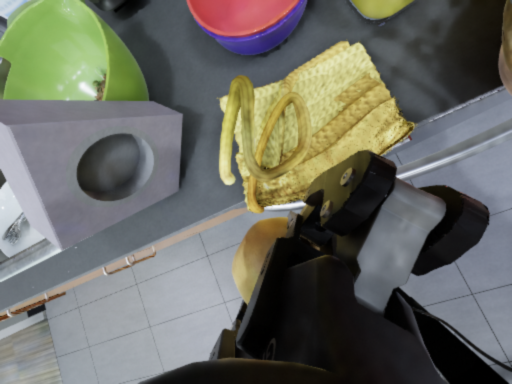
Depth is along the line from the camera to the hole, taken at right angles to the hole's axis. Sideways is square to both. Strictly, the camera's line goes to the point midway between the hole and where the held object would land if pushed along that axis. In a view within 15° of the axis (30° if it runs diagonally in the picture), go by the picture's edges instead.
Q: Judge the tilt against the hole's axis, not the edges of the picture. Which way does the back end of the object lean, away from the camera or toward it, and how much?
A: Away from the camera, 8.0 degrees.

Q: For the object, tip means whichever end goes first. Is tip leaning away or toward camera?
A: toward

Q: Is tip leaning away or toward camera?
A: toward

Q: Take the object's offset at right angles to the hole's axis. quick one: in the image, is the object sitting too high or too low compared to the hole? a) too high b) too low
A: b

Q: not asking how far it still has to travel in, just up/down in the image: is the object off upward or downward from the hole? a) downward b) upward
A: a

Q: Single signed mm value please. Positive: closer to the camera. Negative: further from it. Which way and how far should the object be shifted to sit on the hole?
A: 2.3
